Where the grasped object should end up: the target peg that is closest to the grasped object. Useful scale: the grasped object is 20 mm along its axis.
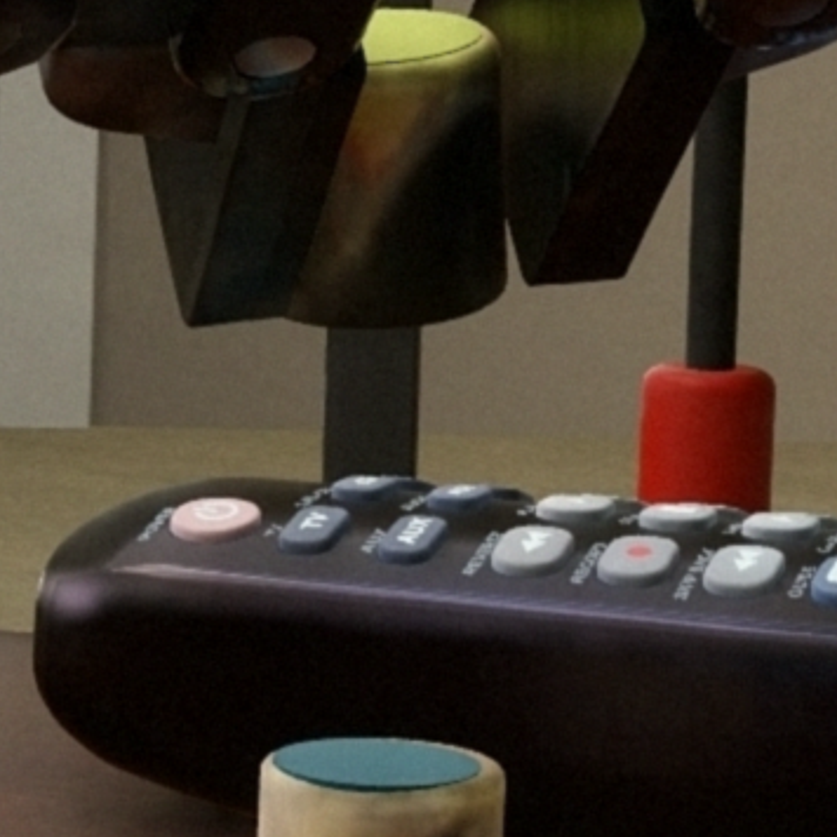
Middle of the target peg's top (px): (384, 758)
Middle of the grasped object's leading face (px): (380, 295)
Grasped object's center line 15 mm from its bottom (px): (372, 94)
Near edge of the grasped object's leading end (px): (380, 334)
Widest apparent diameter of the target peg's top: 243 px
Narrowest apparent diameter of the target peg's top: 52 px
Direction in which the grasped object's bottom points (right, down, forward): [0.01, 0.94, 0.33]
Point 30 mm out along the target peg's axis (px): (403, 358)
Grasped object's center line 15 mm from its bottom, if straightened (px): (390, 88)
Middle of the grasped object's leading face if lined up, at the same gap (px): (407, 292)
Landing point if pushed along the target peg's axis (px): (358, 765)
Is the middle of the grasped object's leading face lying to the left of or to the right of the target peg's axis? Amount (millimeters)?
Left, 1.9 mm
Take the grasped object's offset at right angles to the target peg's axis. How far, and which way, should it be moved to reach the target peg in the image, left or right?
1.9 mm right
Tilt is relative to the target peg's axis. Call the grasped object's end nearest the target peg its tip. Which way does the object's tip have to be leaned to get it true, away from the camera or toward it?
Toward
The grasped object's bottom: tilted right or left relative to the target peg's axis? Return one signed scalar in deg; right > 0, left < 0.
4.8
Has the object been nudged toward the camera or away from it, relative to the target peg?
Toward it
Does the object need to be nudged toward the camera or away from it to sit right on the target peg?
Away from it
